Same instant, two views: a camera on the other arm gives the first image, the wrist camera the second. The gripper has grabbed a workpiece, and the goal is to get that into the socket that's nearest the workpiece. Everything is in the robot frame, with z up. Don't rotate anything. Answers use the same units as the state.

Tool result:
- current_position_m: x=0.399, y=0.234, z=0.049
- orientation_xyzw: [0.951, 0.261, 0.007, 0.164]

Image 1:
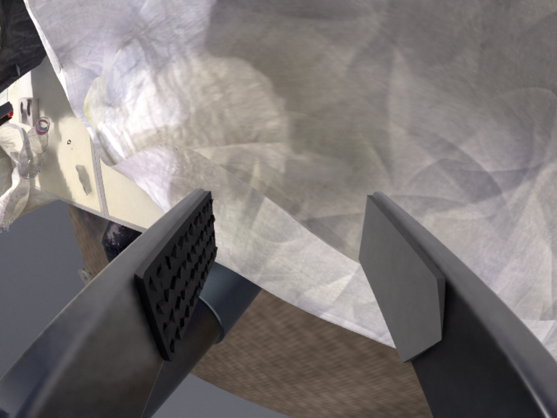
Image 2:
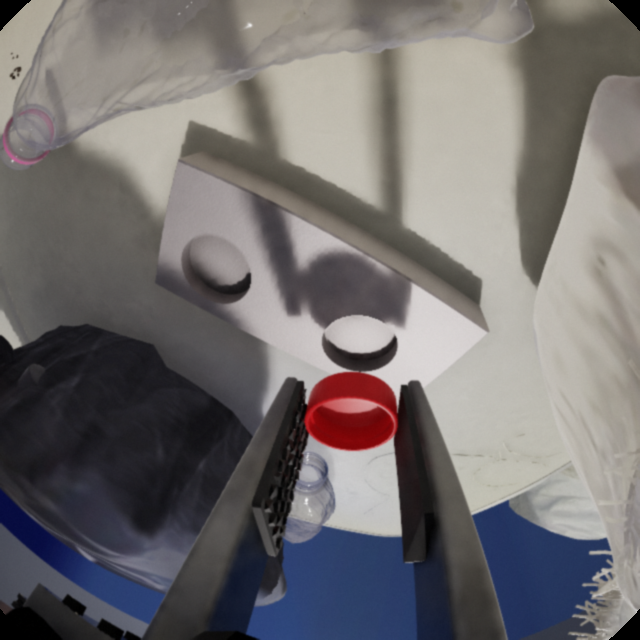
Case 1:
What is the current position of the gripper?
x=0.399, y=0.234, z=0.049
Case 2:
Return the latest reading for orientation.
[0.951, 0.261, 0.007, 0.164]
